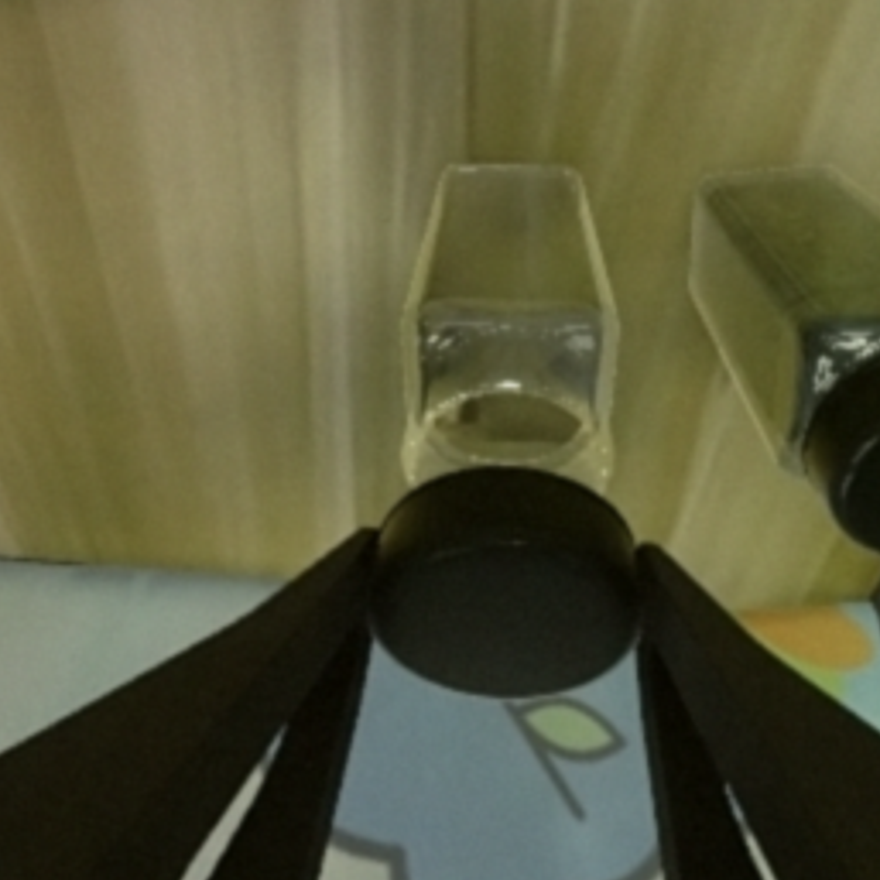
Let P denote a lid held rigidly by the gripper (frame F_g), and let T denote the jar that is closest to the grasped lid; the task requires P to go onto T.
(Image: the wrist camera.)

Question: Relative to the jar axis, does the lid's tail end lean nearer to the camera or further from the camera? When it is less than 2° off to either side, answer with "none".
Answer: none
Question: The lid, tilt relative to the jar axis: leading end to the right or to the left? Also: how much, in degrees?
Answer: 1° right
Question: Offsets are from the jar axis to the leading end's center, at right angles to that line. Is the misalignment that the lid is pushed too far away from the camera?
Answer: Yes
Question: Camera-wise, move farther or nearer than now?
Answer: Nearer
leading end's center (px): (505, 556)
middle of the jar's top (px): (507, 466)
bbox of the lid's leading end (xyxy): [377, 463, 635, 631]
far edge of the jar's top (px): (506, 539)
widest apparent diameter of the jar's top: 215 px
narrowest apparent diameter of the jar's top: 158 px
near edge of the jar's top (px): (508, 379)
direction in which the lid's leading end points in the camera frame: [0.04, -0.54, 0.84]
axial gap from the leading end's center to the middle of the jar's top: 11.2 mm
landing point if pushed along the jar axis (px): (506, 506)
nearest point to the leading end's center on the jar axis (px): (507, 516)
